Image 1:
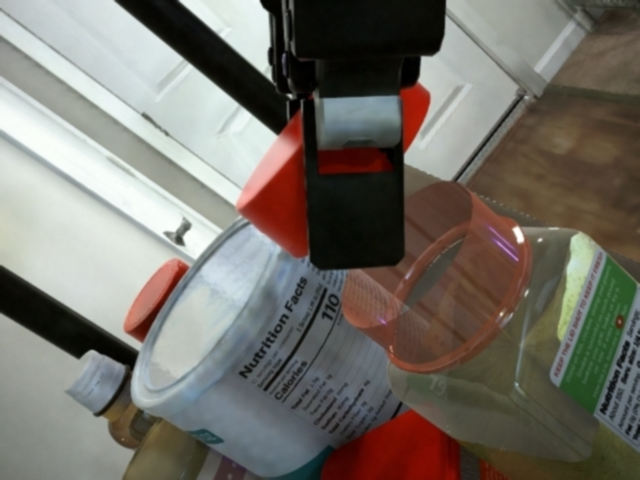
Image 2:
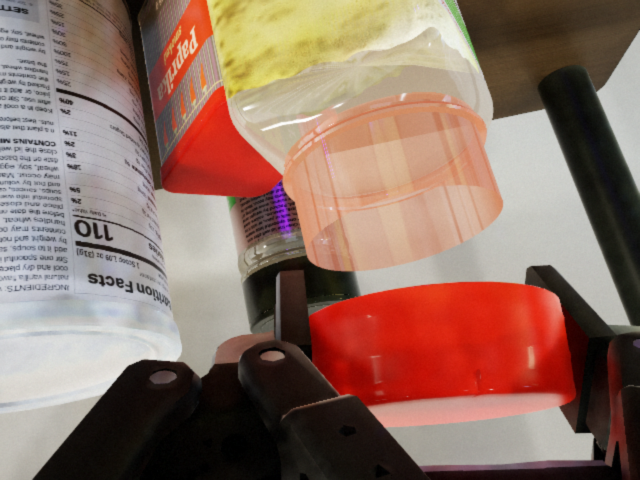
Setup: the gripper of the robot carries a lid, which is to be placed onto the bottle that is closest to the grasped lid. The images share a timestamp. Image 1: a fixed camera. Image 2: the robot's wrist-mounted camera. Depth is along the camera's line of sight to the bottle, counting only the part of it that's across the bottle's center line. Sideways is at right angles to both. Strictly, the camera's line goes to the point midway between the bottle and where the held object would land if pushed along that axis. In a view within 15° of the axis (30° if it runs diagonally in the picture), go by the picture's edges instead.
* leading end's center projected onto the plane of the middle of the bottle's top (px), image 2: (380, 152)
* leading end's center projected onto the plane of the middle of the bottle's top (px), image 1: (464, 263)
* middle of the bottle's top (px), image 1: (448, 289)
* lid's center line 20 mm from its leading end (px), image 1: (299, 125)
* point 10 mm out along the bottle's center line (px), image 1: (424, 269)
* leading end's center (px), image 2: (427, 318)
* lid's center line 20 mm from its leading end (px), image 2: (439, 412)
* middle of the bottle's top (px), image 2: (385, 166)
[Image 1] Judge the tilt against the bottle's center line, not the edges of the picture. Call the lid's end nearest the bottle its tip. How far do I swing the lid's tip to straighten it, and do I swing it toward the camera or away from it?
8.6°, away from the camera
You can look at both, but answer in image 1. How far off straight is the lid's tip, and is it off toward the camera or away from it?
8.6°, toward the camera
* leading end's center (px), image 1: (358, 174)
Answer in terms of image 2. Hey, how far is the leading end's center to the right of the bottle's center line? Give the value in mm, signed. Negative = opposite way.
0
